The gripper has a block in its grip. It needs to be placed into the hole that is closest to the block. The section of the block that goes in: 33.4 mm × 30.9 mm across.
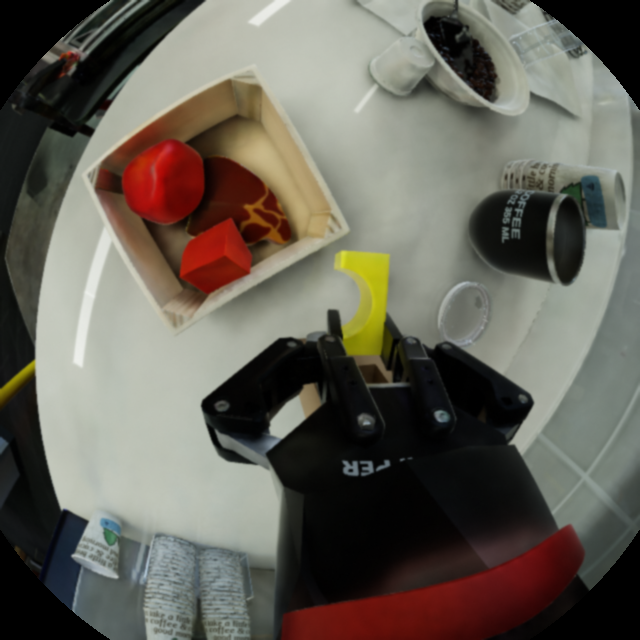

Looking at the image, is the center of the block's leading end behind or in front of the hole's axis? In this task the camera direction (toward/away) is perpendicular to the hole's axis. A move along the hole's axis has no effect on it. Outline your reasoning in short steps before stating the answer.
Leading end at (356, 348), hole at (364, 377)
Gap along the axis ≈ 22.3 mm
Pushed straight in, it lands at (352, 377)
Its miss has a component of 1.7 px toward the viewer
Scale that way ≈ 0.73 px/mm
Offset = 1.7 / 0.73 = 2.3 mm
Answer: in front

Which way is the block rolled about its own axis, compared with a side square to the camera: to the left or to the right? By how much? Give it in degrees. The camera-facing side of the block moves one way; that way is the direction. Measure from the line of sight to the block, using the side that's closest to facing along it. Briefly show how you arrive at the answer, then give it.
Across its leading end, its midline runs from (332, 348) to (378, 349)
Square to the camera, that would run from (332, 346) to (379, 350)
So it's rolled about 12° to the right
Answer: right, 12°

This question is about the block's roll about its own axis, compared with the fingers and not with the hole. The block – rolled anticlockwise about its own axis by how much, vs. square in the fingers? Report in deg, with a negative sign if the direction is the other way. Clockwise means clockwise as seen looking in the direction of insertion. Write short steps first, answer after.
Across its leading end, its midline runs from (332, 348) to (378, 349)
Square in the fingers, that would run from (332, 347) to (378, 349)
So it's rolled about 2° anticlockwise
Answer: +2

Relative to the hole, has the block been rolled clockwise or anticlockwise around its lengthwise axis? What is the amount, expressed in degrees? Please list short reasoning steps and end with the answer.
Across its leading end, its midline runs from (332, 348) to (378, 349)
Matched to the hole, that would run from (333, 349) to (376, 348)
So it's rolled about 11° clockwise
Answer: clockwise, 11°

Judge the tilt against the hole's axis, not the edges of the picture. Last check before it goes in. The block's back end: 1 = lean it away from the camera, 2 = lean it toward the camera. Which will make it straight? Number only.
2

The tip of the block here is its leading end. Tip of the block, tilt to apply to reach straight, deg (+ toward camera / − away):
-10°

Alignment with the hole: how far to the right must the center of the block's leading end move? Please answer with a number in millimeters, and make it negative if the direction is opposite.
+8.3

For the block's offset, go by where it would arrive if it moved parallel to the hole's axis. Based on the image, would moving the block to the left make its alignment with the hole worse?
Yes
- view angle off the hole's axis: 60°
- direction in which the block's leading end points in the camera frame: [-0.05, 0.99, 0.15]
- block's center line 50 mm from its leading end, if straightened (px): (363, 272)
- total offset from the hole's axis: 8.6 mm
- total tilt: 10°
